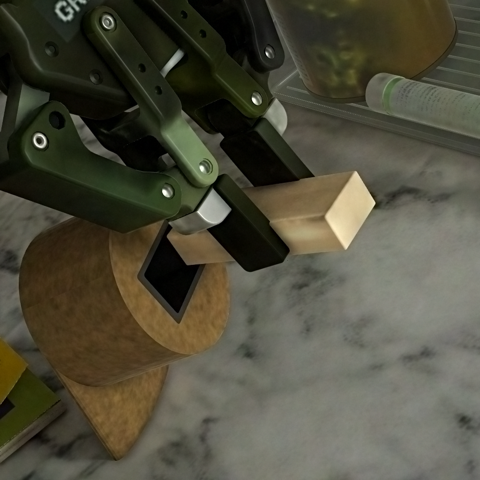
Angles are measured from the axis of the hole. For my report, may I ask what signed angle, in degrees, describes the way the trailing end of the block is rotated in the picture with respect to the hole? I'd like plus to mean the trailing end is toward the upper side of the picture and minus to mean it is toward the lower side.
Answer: -11°

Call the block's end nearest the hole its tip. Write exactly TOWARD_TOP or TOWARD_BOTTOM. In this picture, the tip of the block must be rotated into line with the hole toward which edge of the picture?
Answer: TOWARD_BOTTOM

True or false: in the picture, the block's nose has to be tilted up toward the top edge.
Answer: False

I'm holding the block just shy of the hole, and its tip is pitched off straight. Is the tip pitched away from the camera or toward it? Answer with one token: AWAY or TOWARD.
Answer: AWAY

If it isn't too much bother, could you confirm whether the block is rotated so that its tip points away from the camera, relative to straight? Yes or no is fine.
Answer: Yes

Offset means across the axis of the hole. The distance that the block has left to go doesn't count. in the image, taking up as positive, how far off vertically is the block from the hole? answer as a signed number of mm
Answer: +11 mm

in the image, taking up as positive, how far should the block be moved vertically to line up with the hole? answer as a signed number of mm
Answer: -11 mm

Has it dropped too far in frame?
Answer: No

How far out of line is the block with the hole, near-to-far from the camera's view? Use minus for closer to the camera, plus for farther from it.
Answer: +12 mm

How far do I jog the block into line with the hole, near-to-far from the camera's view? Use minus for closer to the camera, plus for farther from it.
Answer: -12 mm

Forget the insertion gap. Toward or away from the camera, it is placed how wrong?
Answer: Too far away from the camera
